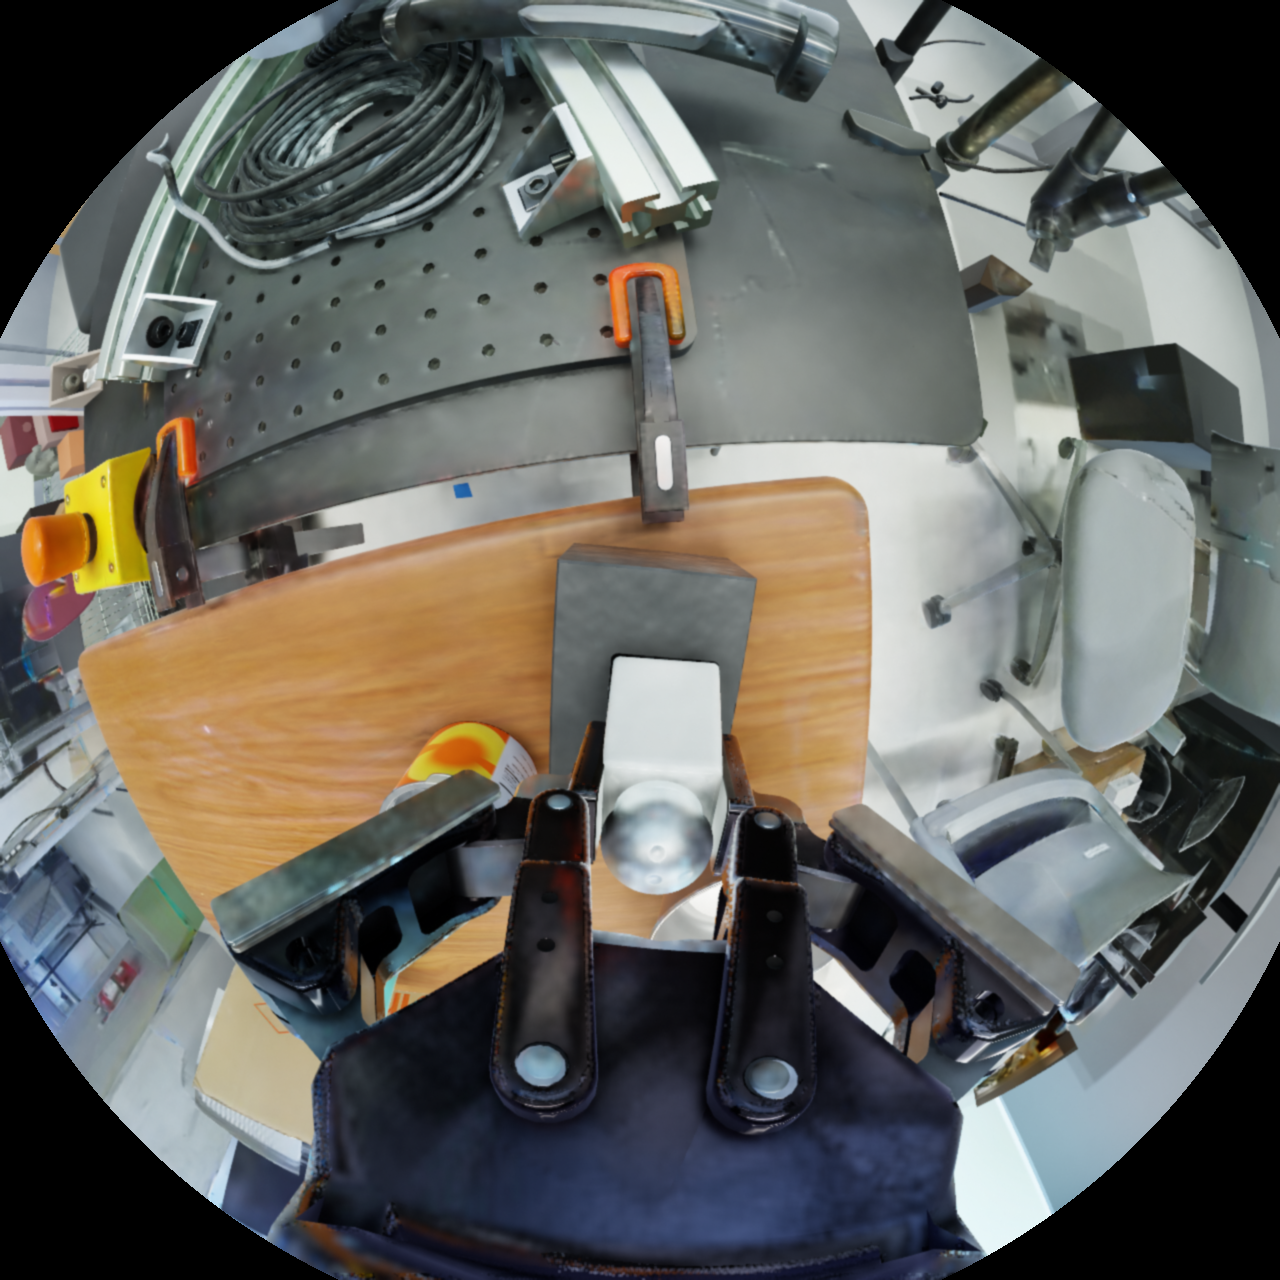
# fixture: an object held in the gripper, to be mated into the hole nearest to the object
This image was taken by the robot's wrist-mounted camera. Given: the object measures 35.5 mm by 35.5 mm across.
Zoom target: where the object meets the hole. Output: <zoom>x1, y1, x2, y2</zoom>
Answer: <zoom>460, 500, 840, 880</zoom>
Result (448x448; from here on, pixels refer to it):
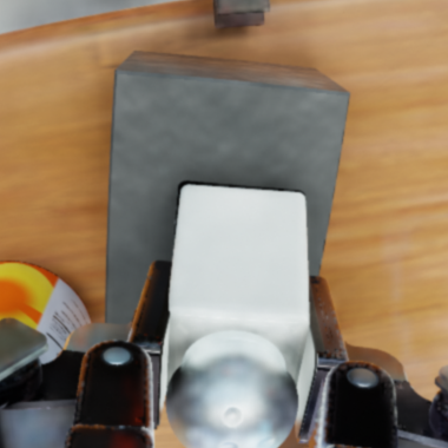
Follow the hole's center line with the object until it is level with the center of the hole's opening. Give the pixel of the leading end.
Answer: (238, 236)
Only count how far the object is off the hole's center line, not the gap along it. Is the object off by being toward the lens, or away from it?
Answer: Toward the lens, 2.4 mm.
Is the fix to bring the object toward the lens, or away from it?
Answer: Away from the lens, 2.4 mm.
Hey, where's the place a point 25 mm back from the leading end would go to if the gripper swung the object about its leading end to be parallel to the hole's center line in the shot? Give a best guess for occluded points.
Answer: (246, 282)
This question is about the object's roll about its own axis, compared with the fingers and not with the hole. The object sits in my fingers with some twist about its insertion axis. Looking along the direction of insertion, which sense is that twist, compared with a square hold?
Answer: Counterclockwise
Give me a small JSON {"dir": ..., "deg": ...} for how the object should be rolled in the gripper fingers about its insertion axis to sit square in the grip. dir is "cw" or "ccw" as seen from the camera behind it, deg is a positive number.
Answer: {"dir": "cw", "deg": 2}
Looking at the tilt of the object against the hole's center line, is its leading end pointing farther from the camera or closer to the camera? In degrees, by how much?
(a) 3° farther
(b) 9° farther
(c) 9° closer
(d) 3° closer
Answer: d
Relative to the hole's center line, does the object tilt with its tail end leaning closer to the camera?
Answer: No
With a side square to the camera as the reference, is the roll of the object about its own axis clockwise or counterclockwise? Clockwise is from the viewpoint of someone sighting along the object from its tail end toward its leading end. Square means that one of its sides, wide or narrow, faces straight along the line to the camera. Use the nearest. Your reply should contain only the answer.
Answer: Clockwise
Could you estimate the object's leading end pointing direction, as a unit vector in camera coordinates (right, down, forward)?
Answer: [0.06, -0.36, 0.93]
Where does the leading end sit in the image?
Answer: (239, 241)
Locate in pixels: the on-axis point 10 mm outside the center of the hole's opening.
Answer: (238, 258)
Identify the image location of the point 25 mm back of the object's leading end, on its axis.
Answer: (237, 288)
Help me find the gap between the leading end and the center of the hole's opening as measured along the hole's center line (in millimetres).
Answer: 3.8
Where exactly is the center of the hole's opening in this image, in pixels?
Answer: (236, 244)
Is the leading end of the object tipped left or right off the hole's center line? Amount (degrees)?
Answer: 6° right
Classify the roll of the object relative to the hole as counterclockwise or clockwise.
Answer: Counterclockwise
